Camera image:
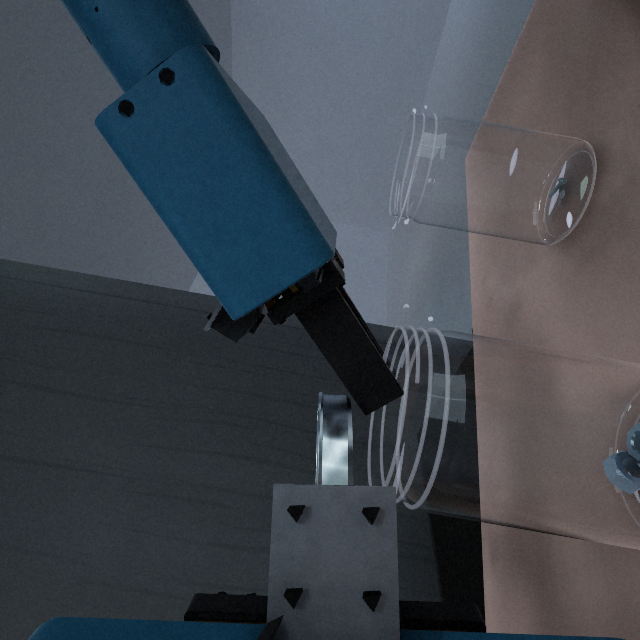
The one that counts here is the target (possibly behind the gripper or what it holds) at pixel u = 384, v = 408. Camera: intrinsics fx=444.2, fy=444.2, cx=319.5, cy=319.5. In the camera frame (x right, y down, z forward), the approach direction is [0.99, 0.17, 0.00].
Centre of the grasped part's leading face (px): [349, 480]
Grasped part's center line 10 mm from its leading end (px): [328, 479]
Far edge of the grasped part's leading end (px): [346, 473]
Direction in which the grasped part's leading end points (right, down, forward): [1.00, 0.01, -0.03]
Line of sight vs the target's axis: 80.2°
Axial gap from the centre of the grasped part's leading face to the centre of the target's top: 8.9 mm
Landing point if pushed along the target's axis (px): [367, 483]
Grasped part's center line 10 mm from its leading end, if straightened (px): [329, 476]

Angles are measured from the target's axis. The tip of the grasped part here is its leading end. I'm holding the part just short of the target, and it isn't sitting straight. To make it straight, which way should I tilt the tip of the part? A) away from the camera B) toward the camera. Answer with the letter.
A

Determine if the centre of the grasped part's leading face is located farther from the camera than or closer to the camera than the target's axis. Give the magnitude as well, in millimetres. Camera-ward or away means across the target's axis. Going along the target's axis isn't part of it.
Can't tell exactly from this view: somewhere between 12.0 mm farther and 23.0 mm farther. A closer look or another angle would help.

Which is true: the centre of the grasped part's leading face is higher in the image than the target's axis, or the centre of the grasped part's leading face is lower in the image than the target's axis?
Lower

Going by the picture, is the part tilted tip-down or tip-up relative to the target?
tip-up

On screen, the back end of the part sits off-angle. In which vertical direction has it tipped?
Down
